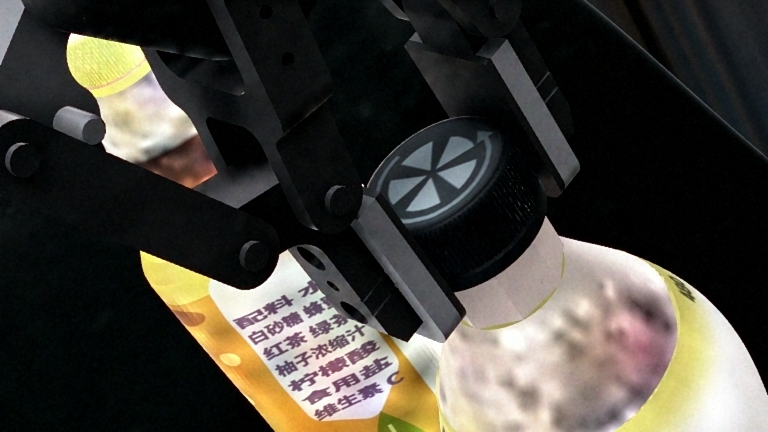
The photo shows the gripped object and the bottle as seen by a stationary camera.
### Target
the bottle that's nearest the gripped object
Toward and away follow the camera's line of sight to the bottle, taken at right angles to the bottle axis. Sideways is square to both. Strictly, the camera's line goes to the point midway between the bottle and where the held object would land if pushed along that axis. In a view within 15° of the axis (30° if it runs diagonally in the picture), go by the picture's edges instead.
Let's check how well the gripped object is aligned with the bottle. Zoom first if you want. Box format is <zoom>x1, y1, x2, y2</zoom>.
<zoom>360, 110, 630, 380</zoom>
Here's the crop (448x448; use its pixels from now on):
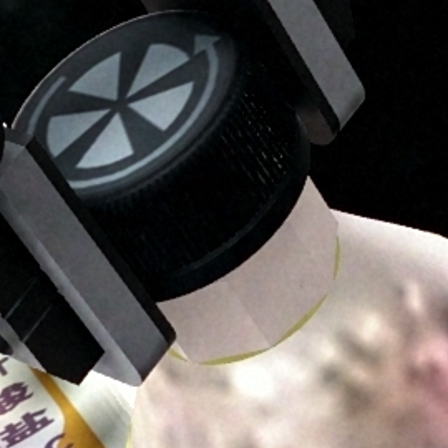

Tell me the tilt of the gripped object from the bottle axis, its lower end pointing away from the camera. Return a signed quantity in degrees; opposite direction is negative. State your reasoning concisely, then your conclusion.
Lower end at (187, 199)
10 mm back along its center line: (146, 141)
If it were straight, that would be at (150, 143)
The difference has a component of 3.9 px away from the camera
At about 5.59 px/mm, that's 3.9 / 5.59 = 0.7 mm
Its tail end leans asin(0.7 / 10) = 4° that way, so its lower end points towards the camera
So: -4

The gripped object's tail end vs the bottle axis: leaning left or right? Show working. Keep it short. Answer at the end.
Lower end at (187, 199)
10 mm back along its center line: (146, 141)
If it were straight, that would be at (150, 143)
The difference has a component of 2.5 px left
At about 8.88 px/mm, that's 2.5 / 8.88 = 0.3 mm
Its tail end leans asin(0.3 / 10) = 2° that way, so its lower end points right
So: Left
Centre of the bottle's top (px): (195, 210)
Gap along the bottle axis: 2.0 mm
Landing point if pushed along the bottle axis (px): (194, 210)
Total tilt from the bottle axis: 4 degrees
